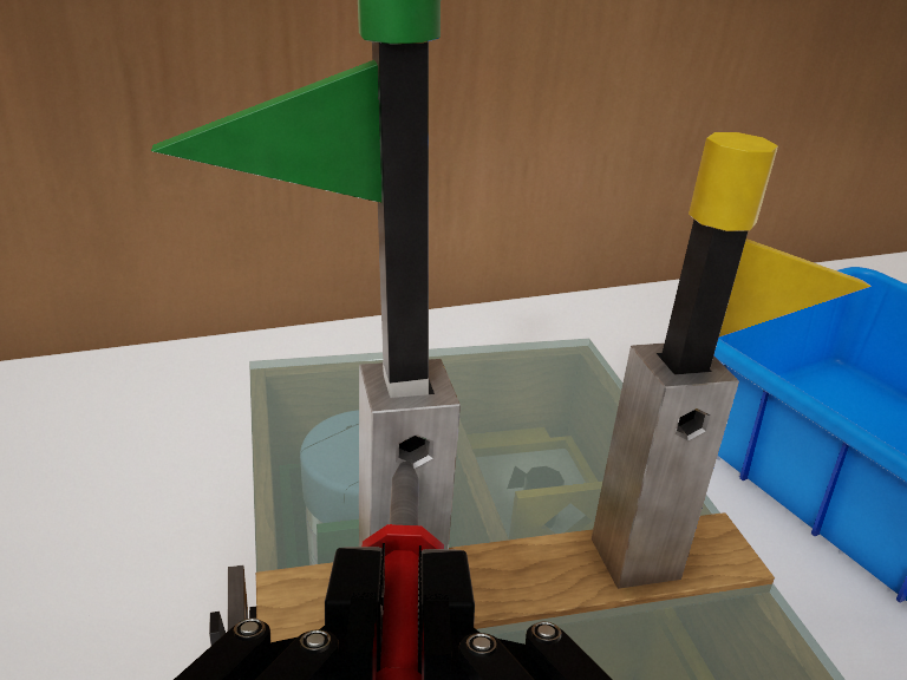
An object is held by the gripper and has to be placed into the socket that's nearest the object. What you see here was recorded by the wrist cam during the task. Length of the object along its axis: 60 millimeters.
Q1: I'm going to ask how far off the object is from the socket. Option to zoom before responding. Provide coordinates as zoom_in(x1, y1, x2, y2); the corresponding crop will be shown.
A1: zoom_in(320, 420, 490, 590)
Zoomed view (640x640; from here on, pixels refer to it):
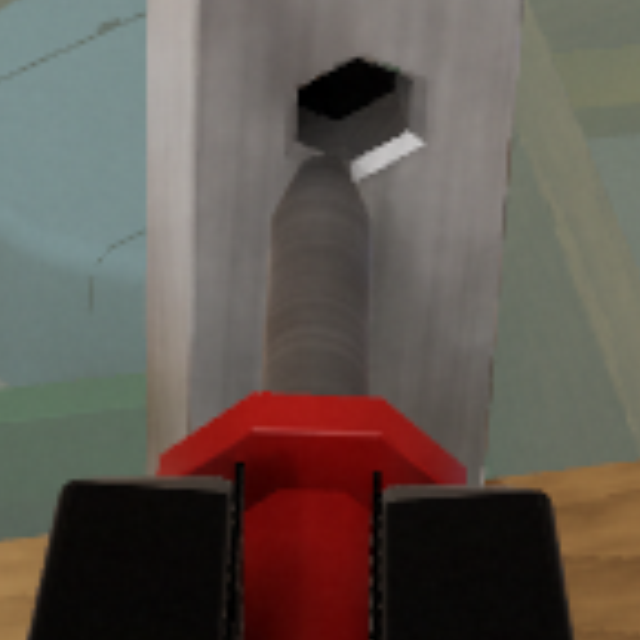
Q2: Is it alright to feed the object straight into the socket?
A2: No. Swing the object's back end 12 degrees right and 3 degrees to the far side, pivoting on its leading end. Shift the object 3 mm right and 3 mm to the near side. Then slide it straight in.
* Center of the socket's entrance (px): [355, 117]
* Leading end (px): [323, 173]
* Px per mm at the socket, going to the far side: 12.8
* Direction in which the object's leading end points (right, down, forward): [-0.03, -0.51, 0.86]
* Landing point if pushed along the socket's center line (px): [320, 164]
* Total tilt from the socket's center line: 12 degrees
